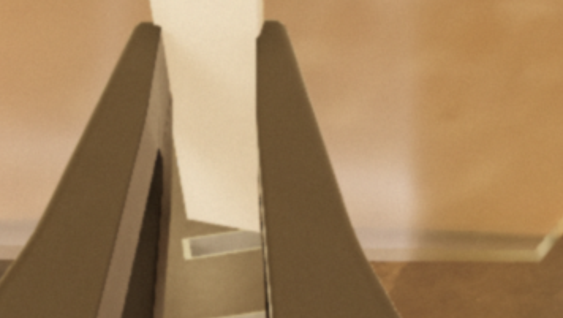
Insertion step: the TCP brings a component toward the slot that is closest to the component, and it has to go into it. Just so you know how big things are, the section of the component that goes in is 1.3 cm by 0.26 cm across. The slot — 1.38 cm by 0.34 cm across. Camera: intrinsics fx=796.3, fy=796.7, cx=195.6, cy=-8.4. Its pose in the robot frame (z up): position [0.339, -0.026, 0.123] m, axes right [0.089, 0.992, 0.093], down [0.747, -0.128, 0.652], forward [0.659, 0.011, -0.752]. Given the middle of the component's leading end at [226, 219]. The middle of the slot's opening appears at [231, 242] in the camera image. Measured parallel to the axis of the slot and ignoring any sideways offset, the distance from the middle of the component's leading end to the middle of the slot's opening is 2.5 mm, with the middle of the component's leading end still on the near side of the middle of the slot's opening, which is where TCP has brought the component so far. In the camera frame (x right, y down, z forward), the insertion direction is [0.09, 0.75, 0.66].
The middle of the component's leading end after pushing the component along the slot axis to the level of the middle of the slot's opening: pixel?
[227, 227]

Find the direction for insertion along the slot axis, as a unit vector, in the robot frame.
[1.00, 0.00, 0.00]

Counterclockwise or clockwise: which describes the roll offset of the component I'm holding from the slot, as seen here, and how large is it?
Clockwise, 21°.

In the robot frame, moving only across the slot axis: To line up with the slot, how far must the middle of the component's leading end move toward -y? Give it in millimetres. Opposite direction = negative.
0

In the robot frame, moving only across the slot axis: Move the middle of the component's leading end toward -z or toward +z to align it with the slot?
+z

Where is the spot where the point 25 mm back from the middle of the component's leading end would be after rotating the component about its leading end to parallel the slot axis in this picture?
[215, 123]

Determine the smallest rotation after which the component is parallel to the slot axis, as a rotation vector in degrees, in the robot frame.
[0, -6, 0]

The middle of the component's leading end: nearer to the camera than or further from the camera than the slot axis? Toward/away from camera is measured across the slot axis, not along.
further

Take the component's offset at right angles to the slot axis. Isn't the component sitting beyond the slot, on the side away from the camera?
Yes

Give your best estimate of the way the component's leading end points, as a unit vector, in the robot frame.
[1.00, 0.00, -0.10]

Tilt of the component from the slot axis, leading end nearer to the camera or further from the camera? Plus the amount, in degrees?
6° further

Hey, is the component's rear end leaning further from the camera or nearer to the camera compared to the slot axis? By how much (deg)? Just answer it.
6° nearer

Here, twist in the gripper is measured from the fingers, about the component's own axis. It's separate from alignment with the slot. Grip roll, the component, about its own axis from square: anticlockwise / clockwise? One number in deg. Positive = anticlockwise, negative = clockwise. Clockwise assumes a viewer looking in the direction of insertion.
-11

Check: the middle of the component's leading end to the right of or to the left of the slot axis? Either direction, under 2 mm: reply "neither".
neither

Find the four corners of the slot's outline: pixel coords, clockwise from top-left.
[188, 239], [270, 227], [274, 244], [190, 257]

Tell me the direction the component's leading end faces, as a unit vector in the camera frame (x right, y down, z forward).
[0.08, 0.68, 0.73]

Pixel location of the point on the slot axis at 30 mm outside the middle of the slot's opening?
[218, 126]
